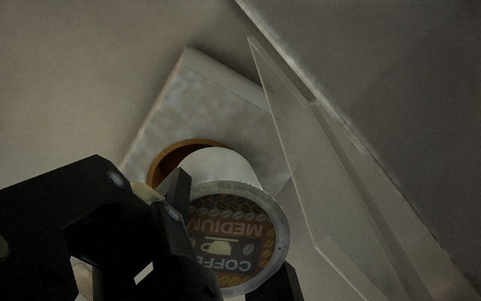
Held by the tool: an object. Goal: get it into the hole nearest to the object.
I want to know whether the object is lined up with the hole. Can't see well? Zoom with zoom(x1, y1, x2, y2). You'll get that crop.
zoom(110, 50, 330, 270)
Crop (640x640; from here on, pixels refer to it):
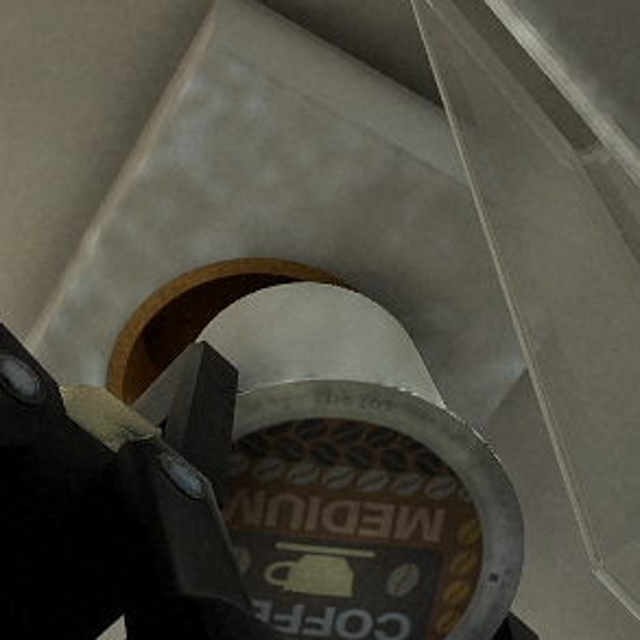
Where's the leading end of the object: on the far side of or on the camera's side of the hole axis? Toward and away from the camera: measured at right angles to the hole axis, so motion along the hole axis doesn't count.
camera's side
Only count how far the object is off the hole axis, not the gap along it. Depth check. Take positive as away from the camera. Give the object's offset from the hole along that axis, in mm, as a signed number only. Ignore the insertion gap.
-6
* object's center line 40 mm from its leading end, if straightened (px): (301, 540)
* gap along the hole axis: 9 mm
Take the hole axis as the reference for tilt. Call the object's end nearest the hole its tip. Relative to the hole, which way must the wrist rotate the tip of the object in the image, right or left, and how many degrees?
Right, 3 degrees
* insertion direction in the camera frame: [-0.04, -0.41, 0.91]
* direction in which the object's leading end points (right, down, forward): [-0.10, -0.41, 0.91]
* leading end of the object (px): (302, 390)
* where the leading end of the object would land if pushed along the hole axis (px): (303, 363)
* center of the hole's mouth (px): (259, 397)
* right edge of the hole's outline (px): (395, 402)
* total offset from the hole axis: 9 mm
